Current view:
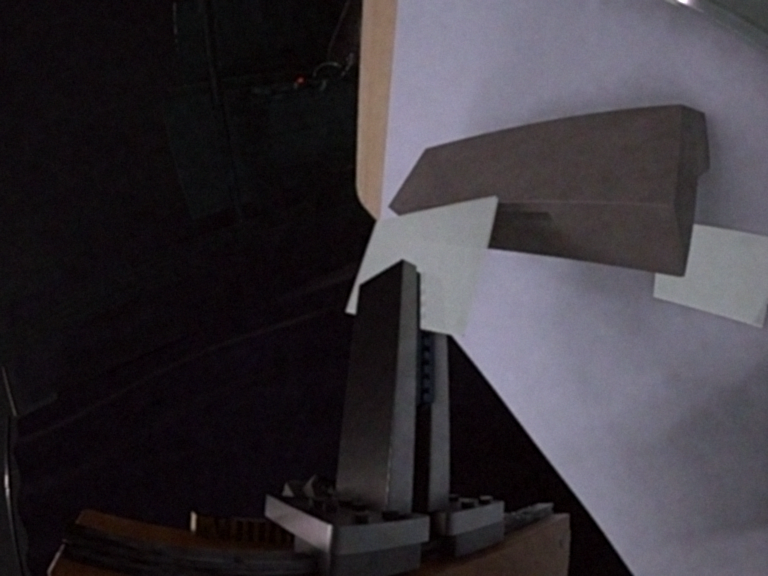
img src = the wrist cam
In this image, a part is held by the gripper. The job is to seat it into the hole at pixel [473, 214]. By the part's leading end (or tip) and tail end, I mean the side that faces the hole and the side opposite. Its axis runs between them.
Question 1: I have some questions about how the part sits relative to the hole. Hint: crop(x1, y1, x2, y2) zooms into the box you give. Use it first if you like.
crop(290, 20, 650, 380)
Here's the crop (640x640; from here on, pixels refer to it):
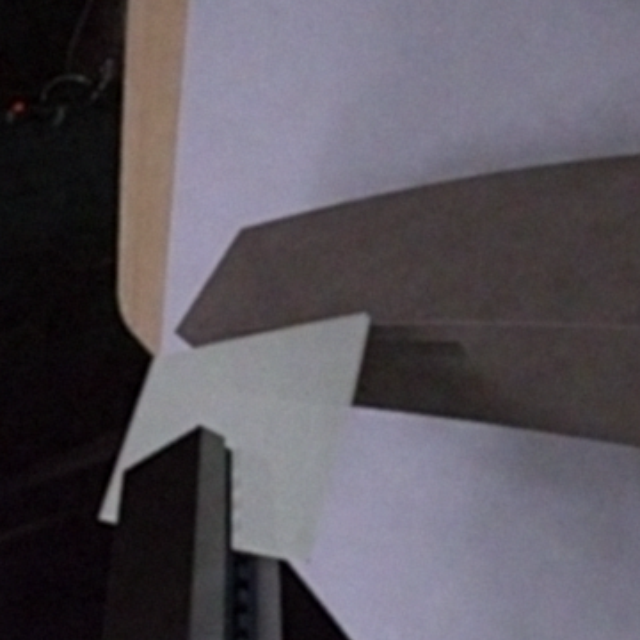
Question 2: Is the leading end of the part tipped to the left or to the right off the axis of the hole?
left
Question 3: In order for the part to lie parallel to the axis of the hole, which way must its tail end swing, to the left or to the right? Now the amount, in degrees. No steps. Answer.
13.4° left
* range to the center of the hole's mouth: 12.1 cm
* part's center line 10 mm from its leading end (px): (229, 384)
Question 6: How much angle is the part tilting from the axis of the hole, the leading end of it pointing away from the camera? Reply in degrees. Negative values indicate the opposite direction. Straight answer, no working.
1.8
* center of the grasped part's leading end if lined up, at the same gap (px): (309, 377)
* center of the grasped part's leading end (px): (242, 338)
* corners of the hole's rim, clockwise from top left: (225, 341), (459, 341), (469, 357), (237, 352)
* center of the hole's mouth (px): (326, 346)
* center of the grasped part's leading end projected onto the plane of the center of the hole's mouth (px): (260, 308)
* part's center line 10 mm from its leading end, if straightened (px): (217, 380)
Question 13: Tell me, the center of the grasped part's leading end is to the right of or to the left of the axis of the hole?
left
